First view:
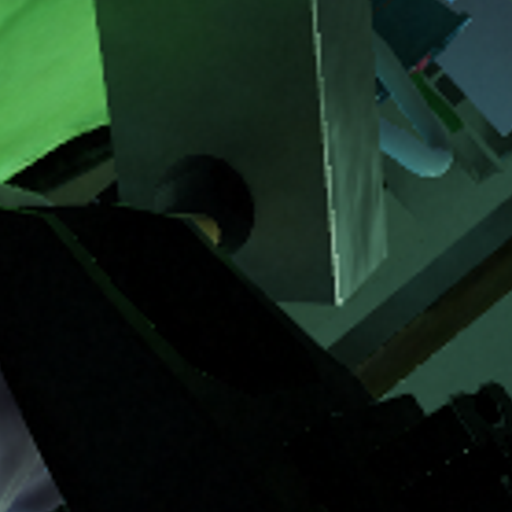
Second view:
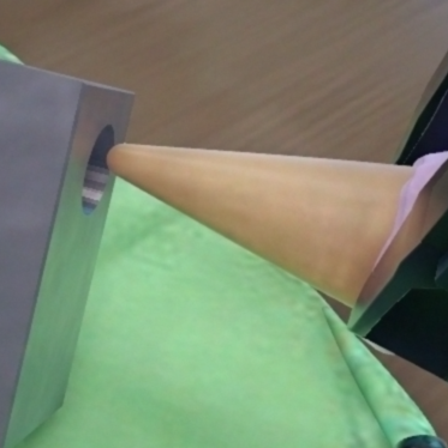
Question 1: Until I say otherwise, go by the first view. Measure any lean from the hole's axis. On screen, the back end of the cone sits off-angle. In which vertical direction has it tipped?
Up

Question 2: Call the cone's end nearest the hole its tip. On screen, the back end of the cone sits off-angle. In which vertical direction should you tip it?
Down

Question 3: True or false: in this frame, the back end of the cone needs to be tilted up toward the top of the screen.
False

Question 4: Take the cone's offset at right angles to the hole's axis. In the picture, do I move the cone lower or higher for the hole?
Move it higher in the picture.

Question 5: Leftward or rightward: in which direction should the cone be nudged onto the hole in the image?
Leftward

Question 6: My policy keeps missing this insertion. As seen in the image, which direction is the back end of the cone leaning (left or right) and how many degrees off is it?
Left, 2 degrees

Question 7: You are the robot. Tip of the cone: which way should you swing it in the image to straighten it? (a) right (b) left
b
